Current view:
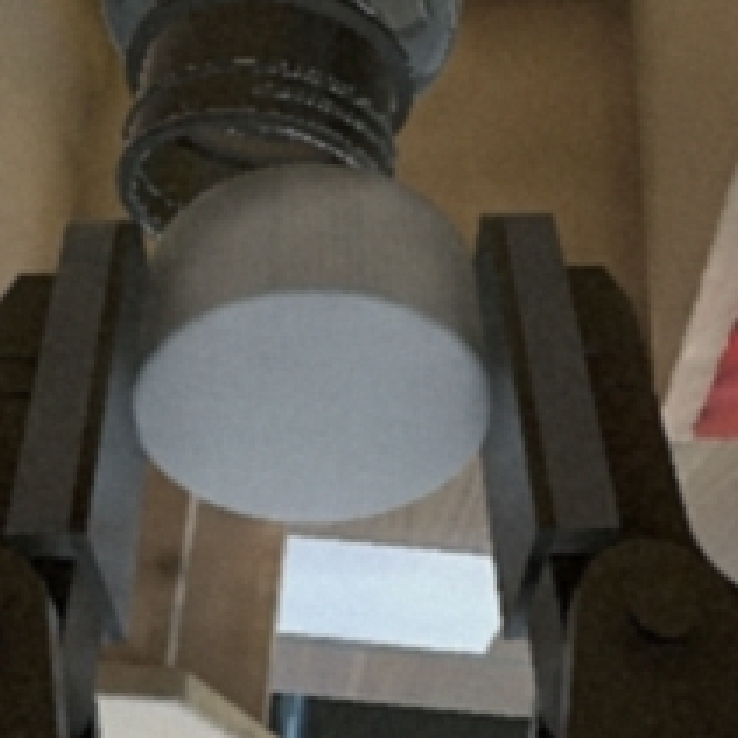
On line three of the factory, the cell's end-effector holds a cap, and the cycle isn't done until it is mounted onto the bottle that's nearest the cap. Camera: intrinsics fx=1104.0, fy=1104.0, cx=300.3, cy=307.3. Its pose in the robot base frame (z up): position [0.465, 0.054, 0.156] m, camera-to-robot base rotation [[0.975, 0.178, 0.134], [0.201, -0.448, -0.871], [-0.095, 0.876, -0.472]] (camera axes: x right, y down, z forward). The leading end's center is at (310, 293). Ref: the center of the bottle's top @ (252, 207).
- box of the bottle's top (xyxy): [113, 120, 390, 277]
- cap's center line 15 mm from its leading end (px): (311, 394)
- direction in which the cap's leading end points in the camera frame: [0.00, -0.70, 0.72]
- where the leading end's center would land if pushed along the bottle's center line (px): (319, 212)
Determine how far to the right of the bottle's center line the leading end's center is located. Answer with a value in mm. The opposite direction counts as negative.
7.8
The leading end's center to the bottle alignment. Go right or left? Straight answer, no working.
left
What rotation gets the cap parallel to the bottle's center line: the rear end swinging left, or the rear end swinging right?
left
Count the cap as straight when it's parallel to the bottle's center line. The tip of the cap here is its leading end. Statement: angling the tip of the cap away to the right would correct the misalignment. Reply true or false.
true
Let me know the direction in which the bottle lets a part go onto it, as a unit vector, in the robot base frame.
[0.00, 0.00, -1.00]
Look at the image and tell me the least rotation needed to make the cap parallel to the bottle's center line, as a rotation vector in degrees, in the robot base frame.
[18, -2, 0]
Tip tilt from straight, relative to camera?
18° away from the camera.
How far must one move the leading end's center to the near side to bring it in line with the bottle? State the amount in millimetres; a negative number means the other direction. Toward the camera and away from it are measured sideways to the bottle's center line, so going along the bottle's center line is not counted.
-0.7
